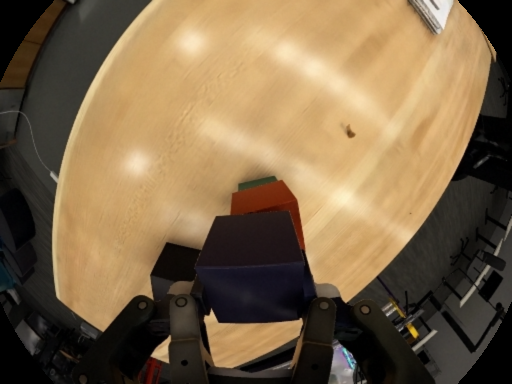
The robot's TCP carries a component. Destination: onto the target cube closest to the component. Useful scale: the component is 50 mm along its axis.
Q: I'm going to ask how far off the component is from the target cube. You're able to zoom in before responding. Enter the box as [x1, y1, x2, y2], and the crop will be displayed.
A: [170, 130, 360, 320]
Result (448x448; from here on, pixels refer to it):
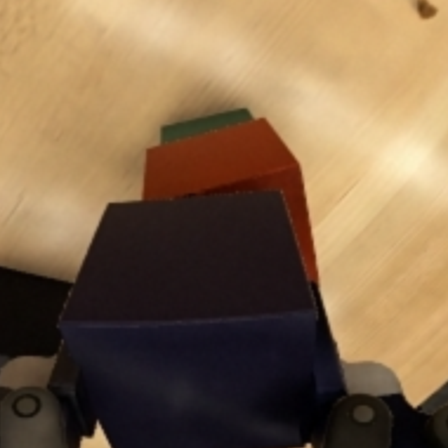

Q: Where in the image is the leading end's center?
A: (202, 268)

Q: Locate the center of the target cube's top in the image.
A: (238, 252)

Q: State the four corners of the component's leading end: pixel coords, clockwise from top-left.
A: (107, 201), (281, 188), (283, 320), (137, 329)

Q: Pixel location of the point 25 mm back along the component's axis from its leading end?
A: (200, 325)

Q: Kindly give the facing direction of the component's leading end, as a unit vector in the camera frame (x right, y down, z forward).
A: [0.02, -0.36, 0.93]

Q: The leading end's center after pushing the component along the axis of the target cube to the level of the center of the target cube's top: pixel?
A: (199, 252)

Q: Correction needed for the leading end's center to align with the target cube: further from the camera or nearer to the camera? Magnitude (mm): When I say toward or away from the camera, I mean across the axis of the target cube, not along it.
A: 3.1 mm further

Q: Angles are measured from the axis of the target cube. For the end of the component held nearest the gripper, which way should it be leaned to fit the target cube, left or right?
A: right

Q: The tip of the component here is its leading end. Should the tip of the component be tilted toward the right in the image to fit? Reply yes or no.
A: no

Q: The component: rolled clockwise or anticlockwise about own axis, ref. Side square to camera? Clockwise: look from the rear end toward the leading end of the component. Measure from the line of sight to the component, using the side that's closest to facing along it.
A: anticlockwise

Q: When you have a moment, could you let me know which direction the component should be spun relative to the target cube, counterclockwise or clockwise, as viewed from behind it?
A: Counterclockwise

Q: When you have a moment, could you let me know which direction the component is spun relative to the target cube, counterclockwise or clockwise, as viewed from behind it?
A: Clockwise

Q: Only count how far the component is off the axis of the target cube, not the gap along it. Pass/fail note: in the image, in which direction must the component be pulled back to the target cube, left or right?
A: Right

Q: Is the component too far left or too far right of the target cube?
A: left

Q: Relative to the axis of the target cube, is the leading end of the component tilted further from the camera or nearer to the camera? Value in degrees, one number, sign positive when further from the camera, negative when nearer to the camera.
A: 0

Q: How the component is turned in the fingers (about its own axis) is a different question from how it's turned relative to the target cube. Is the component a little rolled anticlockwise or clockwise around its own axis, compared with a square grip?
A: anticlockwise
